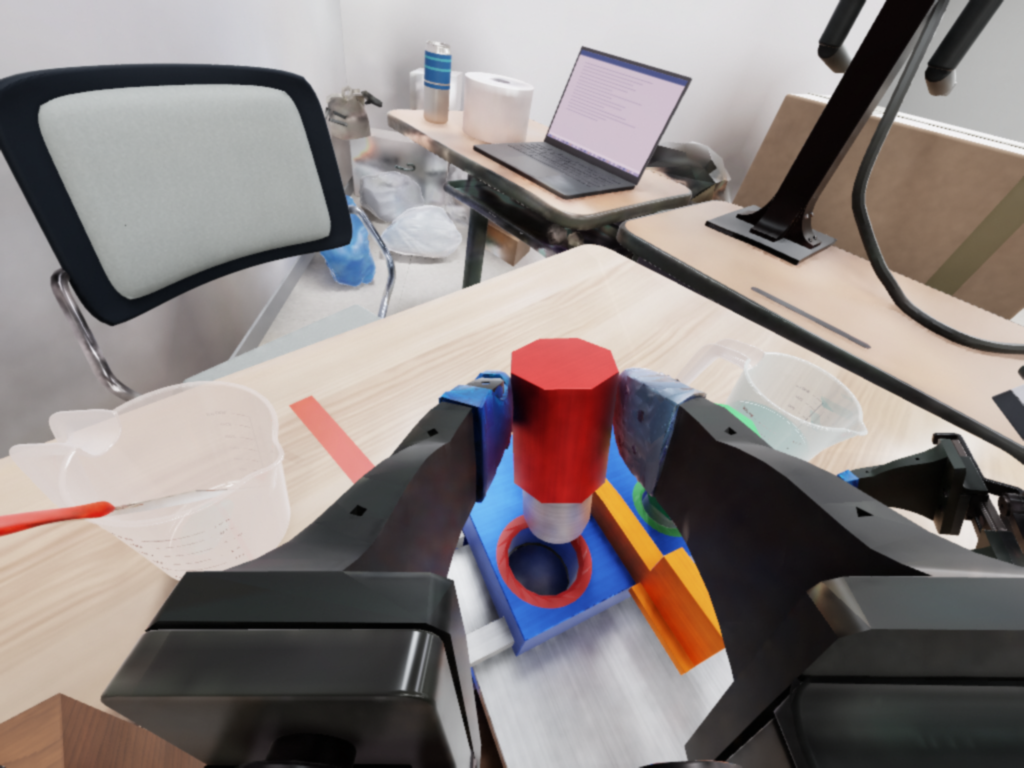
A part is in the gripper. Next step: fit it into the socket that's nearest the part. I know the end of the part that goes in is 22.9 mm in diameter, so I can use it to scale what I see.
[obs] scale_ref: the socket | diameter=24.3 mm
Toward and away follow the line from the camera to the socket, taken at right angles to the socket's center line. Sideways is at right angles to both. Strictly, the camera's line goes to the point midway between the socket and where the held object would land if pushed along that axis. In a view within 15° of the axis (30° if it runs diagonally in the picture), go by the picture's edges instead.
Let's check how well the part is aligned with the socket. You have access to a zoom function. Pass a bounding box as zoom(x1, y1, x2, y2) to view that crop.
zoom(370, 240, 800, 670)
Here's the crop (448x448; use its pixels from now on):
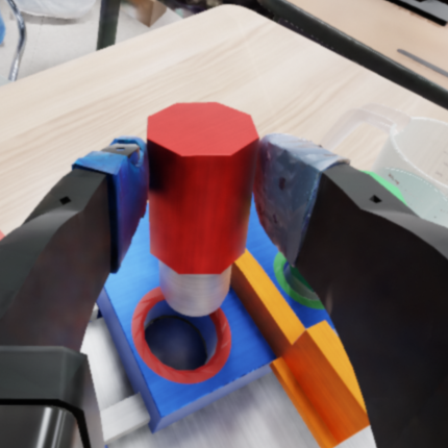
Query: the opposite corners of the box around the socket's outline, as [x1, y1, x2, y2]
[142, 293, 220, 371]
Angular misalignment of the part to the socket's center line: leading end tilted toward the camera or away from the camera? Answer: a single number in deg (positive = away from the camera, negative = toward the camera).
-4.9
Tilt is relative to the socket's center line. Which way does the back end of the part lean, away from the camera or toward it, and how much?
Away from the camera, 4.9 degrees.
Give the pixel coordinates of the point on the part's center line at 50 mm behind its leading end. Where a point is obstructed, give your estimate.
(199, 168)
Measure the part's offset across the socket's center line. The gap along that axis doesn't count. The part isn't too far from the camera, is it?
Yes, it is.
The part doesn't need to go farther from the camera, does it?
No, it doesn't.
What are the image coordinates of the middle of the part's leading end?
(193, 291)
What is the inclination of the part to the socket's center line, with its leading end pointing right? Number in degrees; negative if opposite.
14.0
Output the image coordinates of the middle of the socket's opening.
(181, 329)
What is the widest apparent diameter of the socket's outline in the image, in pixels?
83 px
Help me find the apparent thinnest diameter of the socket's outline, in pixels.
72 px
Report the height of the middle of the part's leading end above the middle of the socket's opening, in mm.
5.4 mm
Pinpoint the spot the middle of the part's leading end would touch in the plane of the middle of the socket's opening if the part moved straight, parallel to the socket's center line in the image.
(190, 299)
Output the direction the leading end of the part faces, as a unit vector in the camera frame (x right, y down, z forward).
[0.03, 0.84, 0.53]
